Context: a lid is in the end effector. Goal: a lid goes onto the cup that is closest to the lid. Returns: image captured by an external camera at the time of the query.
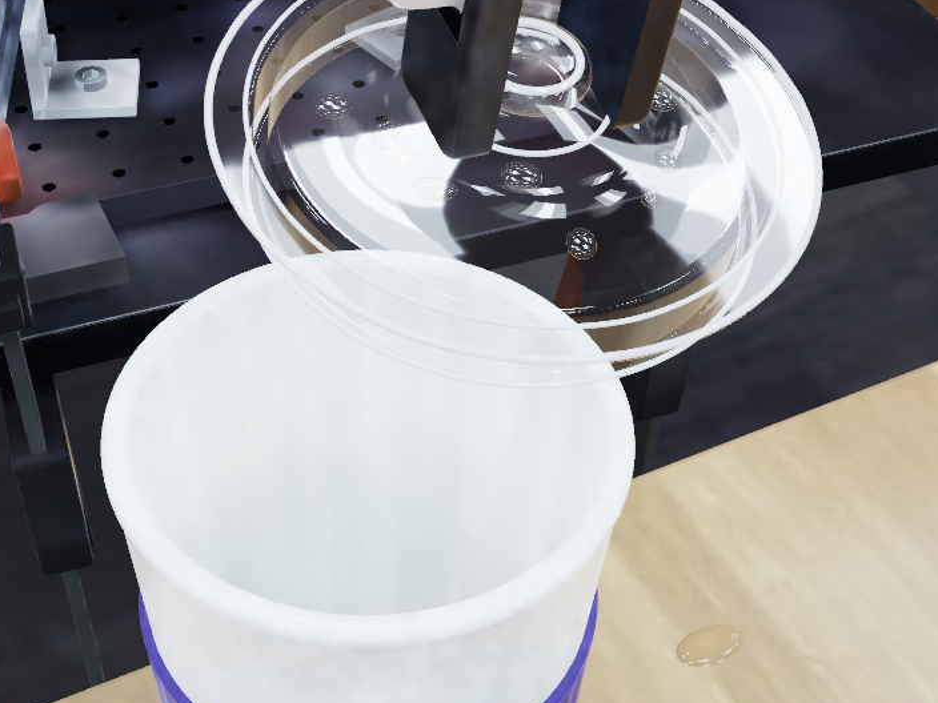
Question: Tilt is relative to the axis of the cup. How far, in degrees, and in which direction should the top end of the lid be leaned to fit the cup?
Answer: 6° to the left
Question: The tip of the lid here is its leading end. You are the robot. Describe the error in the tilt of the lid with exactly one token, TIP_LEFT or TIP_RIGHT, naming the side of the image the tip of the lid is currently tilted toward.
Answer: TIP_LEFT
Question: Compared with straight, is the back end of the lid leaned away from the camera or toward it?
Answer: Toward the camera
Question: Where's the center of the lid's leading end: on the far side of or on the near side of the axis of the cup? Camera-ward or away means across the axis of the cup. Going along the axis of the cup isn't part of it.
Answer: far side
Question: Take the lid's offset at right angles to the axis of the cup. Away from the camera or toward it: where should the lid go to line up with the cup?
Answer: Toward it
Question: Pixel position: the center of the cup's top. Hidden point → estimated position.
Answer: [368, 417]
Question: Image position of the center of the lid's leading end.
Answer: [501, 184]
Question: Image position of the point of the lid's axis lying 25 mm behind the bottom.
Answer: [527, 65]
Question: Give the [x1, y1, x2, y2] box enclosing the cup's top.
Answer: [99, 247, 636, 636]
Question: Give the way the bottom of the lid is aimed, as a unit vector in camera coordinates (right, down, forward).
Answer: [-0.10, 0.65, 0.76]
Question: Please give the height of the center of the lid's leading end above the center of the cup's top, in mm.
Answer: 38.8 mm
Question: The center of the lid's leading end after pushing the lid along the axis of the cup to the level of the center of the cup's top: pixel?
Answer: [489, 359]
